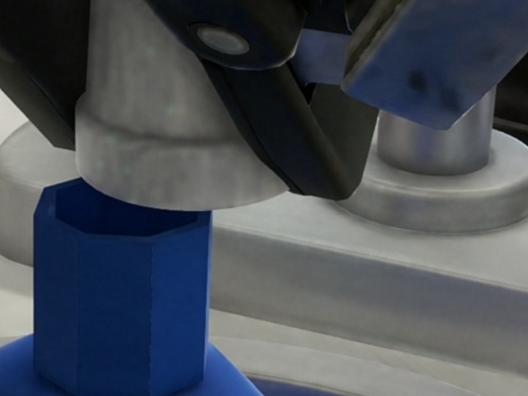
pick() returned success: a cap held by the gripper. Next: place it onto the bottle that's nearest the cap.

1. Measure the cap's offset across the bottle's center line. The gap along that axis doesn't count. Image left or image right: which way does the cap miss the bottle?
Image right
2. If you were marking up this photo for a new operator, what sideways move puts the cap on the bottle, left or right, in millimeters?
Left, 7.2 mm
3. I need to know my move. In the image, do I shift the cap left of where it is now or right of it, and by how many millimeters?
Left of it, 7.2 mm
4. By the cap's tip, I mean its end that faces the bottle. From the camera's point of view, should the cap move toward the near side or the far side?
Toward the near side.
